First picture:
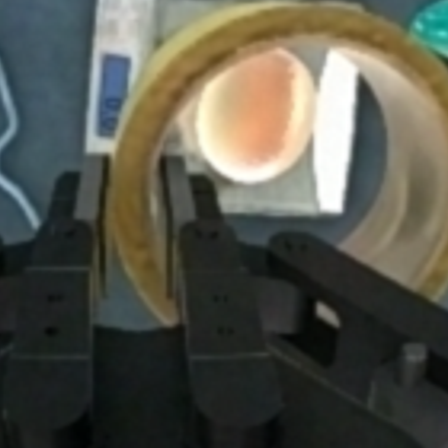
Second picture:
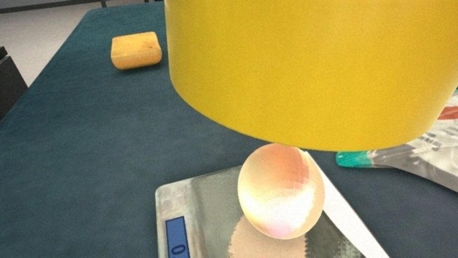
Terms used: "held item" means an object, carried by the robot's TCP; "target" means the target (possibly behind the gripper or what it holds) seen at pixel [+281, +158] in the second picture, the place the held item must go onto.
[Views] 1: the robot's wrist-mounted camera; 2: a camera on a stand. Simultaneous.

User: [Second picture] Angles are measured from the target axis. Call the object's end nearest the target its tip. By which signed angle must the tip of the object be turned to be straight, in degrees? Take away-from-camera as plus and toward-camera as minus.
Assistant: +2°
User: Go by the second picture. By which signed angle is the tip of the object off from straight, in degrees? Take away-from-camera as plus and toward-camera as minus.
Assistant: -2°
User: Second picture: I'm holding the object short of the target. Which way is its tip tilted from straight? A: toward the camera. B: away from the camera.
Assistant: A
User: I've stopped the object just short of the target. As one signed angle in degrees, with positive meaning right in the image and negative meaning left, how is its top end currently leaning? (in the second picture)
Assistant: 7°
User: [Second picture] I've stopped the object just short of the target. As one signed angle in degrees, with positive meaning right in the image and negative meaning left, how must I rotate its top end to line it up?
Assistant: -7°
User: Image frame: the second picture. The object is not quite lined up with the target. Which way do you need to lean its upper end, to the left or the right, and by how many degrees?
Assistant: To the left, 7°
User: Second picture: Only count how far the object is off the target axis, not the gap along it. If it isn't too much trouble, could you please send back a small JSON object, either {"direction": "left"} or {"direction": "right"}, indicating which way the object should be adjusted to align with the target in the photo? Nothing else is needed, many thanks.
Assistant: {"direction": "left"}
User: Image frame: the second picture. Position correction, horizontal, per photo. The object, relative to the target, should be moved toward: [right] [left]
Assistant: Left
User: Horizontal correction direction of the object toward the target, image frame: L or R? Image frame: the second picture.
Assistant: L
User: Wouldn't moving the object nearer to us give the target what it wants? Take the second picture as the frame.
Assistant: No
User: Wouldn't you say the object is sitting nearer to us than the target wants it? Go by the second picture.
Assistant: Yes
